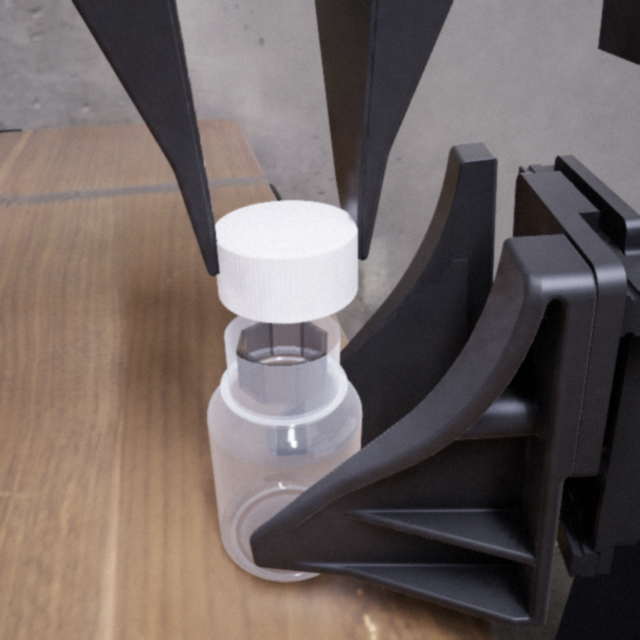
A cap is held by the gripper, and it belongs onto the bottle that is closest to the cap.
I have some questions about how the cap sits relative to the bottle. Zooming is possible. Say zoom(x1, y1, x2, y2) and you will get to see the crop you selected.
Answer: zoom(140, 150, 390, 400)
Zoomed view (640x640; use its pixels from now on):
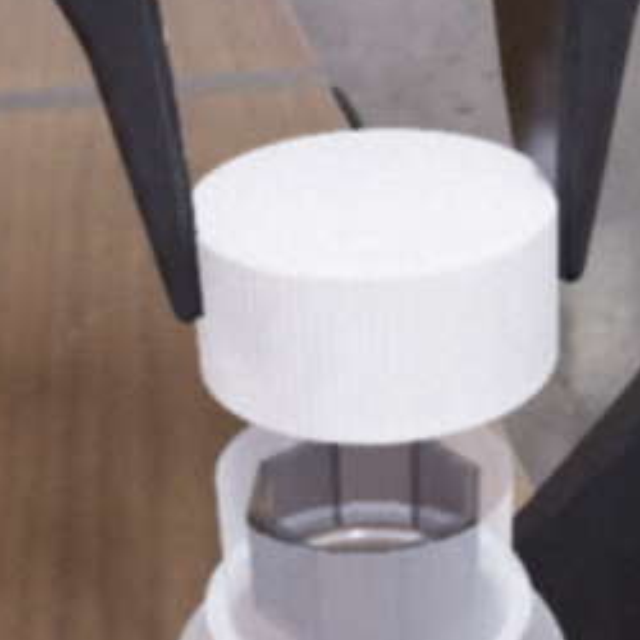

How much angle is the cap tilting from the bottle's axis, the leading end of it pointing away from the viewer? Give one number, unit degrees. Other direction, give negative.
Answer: 0
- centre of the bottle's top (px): (365, 488)
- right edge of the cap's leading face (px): (556, 344)
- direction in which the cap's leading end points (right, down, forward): [0.02, 0.86, 0.52]
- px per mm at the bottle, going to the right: 9.3
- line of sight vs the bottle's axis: 57 deg
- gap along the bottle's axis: 15.2 mm
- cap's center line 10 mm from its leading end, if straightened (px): (377, 265)
